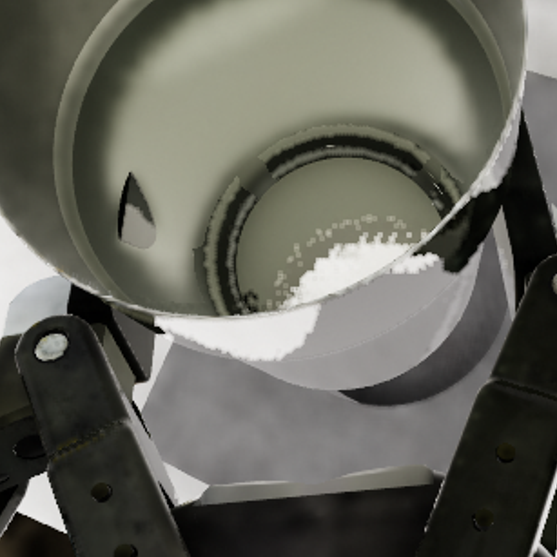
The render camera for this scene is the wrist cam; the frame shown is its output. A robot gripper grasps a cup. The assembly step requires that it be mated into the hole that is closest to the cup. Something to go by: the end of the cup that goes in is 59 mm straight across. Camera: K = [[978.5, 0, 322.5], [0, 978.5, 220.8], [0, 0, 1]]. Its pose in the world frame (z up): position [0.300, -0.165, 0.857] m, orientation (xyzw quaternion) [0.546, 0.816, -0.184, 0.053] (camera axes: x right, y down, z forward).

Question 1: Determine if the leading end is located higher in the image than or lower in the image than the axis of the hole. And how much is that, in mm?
lower, 0.8 mm

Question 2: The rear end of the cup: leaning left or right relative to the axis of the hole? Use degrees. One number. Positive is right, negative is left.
8

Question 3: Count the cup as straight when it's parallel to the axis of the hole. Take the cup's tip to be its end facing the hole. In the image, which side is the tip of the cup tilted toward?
Left

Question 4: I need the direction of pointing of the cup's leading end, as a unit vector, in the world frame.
[0.11, -0.10, -0.99]

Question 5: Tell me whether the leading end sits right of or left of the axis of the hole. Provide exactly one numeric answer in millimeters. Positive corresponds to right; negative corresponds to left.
-2.5

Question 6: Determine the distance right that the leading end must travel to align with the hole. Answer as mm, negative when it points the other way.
2.5

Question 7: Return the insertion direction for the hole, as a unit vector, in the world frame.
[0.00, 0.00, -1.00]

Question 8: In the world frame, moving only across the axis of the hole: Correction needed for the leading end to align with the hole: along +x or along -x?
-x

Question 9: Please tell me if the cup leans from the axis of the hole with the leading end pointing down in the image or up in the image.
down

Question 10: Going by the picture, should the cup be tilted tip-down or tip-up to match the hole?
tip-up

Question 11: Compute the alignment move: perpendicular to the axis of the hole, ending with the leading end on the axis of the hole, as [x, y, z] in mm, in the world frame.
[-1.8, 1.9, 0.0]
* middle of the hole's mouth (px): (385, 279)
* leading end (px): (341, 258)
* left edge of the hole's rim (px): (268, 286)
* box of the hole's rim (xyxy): [268, 161, 509, 405]
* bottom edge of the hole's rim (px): (387, 405)
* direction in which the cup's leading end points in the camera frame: [0.15, 0.30, 0.94]
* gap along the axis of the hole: 29.8 mm
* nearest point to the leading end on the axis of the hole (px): (352, 253)
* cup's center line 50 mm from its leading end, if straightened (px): (259, 194)
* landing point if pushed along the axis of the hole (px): (375, 283)
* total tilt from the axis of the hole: 9 deg
